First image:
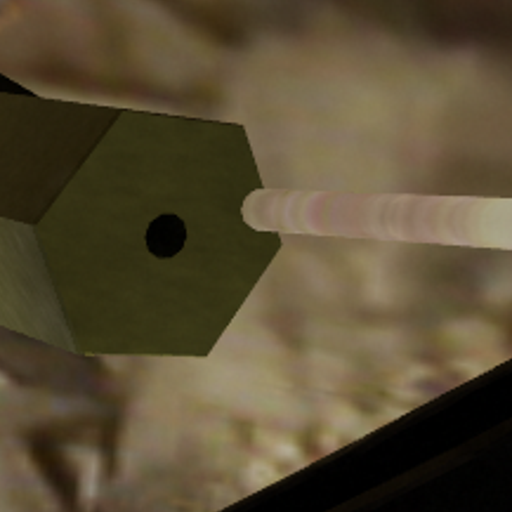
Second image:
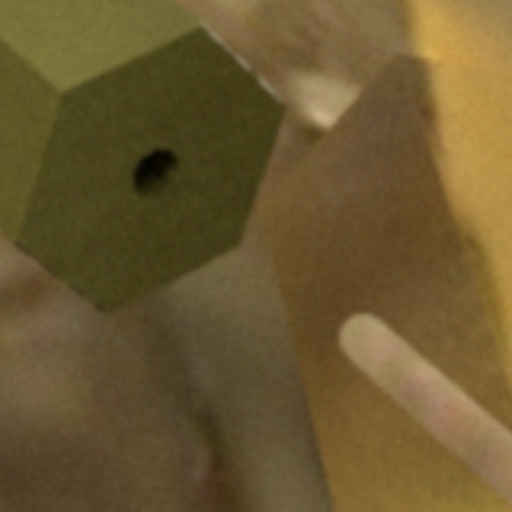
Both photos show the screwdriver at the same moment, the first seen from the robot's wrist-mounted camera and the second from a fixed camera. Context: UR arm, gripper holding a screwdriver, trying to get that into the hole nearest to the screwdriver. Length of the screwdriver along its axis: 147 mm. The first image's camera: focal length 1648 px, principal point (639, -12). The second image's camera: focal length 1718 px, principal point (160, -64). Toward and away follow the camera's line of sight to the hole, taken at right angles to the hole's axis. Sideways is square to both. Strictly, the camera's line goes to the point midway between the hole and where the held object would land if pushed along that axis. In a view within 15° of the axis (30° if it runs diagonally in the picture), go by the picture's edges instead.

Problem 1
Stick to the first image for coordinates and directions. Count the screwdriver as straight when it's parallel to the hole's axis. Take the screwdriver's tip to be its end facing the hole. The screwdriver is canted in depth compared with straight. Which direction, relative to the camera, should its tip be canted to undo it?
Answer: Toward the camera
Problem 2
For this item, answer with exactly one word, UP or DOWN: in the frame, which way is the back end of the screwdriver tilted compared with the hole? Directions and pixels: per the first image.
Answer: UP
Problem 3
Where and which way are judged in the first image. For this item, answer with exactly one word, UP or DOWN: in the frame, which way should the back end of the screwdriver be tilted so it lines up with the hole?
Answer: DOWN
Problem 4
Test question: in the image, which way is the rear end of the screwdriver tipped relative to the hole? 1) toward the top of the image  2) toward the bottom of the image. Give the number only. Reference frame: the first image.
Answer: 1
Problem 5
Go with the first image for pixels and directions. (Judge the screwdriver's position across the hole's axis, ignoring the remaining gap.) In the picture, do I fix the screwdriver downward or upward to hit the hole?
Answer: Fix it downward in the picture.
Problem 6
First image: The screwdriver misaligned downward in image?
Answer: No
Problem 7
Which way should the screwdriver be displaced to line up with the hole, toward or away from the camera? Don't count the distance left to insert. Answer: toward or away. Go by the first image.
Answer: away
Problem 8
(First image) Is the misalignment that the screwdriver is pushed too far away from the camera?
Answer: No
